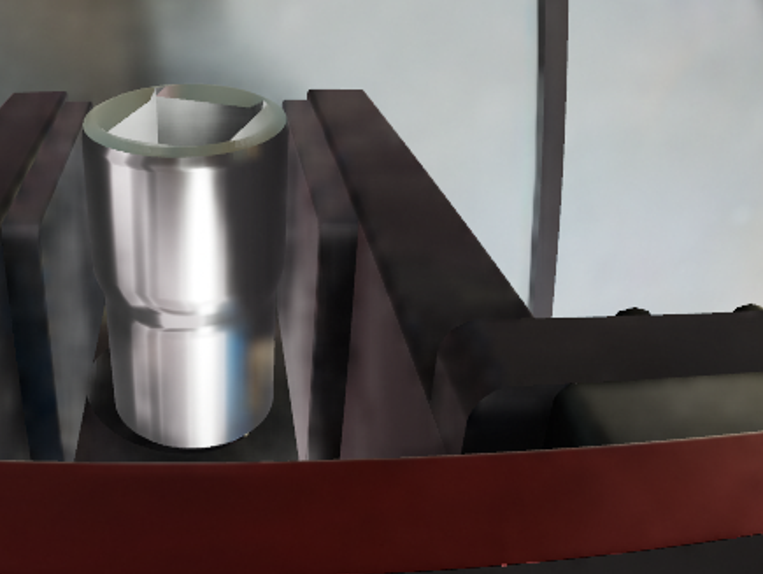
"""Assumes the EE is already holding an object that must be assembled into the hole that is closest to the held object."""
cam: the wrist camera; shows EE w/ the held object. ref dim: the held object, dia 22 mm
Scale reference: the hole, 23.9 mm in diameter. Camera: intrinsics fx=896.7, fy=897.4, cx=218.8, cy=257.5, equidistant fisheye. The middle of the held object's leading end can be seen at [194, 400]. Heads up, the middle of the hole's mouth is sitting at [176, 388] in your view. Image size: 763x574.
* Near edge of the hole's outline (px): [166, 452]
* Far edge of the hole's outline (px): [185, 333]
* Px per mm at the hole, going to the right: 7.5
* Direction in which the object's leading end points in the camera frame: [0.01, 0.87, 0.49]
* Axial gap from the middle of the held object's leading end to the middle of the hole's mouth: 3 mm
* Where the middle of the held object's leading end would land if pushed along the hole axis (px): [191, 418]
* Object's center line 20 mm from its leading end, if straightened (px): [213, 269]
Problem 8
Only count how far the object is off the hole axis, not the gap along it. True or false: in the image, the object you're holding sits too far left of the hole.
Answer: False
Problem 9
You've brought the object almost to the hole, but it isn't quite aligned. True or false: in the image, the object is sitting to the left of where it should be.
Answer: False
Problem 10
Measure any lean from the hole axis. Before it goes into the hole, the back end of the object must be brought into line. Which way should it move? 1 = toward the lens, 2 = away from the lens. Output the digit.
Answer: 1
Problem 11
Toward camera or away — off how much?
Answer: 5 mm toward the camera.
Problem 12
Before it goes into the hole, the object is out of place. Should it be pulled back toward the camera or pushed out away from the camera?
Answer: Pushed out
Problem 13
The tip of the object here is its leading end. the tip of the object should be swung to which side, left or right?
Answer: left
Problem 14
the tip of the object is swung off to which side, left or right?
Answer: right
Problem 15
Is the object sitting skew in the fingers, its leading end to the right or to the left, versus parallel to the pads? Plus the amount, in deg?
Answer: 1° right
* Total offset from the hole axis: 6 mm
